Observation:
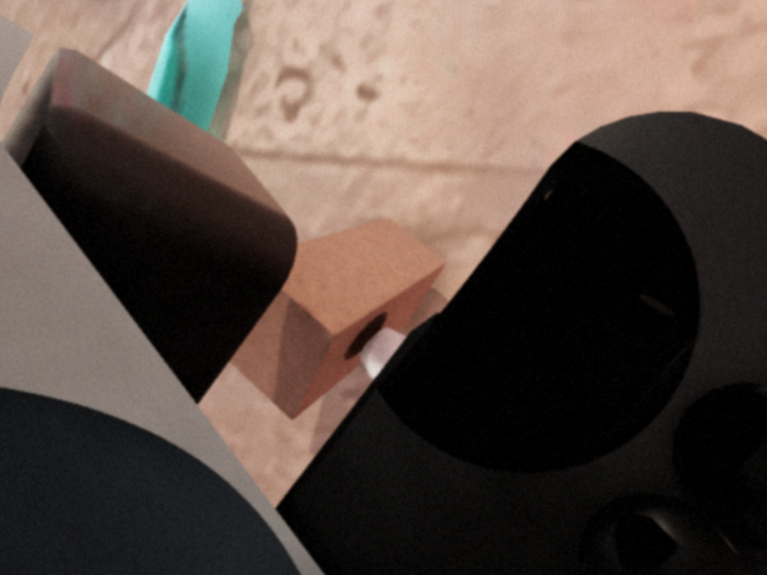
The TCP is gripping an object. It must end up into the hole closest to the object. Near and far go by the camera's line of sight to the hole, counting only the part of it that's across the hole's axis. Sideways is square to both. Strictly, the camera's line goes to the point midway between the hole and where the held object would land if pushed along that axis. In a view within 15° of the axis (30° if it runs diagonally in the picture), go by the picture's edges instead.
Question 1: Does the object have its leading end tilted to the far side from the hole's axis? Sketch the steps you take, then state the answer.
If it were straight, the object would be seen about 79° from end-on
It's seen about 72° from end-on
Its rear end leans 79 - 72 = 7° to the near side, so its leading end points to the far side
Answer: Yes

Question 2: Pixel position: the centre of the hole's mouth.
[366, 336]

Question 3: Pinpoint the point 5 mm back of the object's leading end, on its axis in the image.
[385, 353]

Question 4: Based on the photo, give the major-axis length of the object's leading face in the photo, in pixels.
44

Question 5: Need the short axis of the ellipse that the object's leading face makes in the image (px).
13

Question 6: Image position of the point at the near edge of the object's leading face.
[369, 338]

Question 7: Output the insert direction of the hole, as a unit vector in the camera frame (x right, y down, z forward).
[-0.78, -0.61, 0.15]

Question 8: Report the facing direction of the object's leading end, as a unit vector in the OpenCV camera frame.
[-0.75, -0.60, 0.28]

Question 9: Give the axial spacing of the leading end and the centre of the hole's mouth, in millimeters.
4.0

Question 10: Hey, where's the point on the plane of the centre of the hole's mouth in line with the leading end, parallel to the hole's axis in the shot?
[366, 336]

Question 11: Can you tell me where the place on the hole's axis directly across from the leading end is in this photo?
[375, 343]
